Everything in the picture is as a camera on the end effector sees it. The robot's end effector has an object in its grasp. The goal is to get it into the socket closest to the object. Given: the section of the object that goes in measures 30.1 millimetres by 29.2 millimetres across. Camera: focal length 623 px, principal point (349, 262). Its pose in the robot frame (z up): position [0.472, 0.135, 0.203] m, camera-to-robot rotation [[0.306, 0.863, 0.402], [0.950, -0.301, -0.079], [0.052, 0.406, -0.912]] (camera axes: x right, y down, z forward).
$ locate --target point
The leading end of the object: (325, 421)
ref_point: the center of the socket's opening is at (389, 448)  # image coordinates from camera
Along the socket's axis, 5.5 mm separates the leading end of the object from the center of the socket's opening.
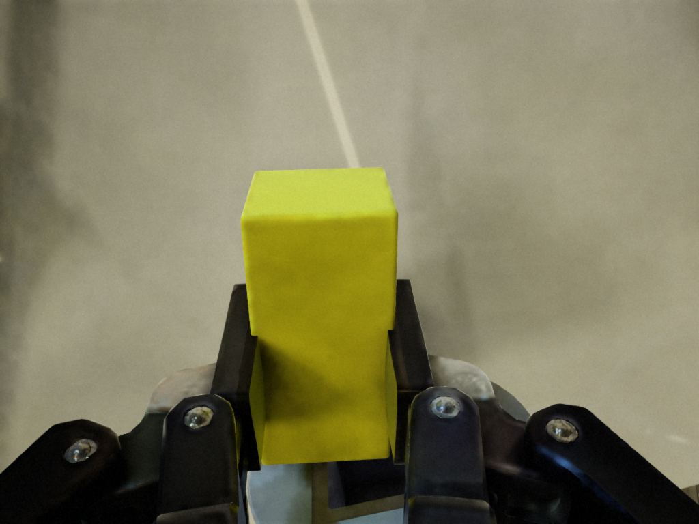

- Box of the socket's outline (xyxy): [324, 397, 468, 509]
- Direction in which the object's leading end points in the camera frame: [0.01, 0.90, 0.43]
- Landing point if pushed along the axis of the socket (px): (330, 439)
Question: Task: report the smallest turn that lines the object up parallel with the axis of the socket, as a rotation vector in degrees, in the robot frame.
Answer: [0, -2, 11]
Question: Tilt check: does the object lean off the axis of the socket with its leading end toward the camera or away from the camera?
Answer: Away
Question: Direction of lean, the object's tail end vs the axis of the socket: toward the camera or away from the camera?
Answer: Toward
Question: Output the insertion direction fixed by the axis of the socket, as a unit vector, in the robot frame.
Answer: [0.99, -0.11, 0.00]
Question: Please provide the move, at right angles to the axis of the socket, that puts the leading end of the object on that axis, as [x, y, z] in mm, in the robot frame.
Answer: [1.6, 14.2, 7.5]
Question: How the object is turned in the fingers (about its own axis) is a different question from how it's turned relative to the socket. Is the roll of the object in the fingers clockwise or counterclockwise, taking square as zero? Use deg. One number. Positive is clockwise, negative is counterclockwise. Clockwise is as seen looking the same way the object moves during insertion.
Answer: -1.0
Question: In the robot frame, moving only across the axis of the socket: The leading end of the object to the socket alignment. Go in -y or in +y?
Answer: +y
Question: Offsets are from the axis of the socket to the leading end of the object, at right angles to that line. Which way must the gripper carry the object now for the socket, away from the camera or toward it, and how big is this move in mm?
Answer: Toward the camera, 9 mm.
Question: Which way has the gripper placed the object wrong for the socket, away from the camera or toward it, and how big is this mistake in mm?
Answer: Away from the camera, 9 mm.
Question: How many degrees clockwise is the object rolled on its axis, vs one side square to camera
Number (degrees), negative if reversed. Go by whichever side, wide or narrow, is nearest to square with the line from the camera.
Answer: -0.3
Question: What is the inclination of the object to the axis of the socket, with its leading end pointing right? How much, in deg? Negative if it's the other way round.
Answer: -10.4
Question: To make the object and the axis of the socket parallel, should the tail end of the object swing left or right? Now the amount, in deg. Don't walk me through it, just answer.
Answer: 10.4 degrees left
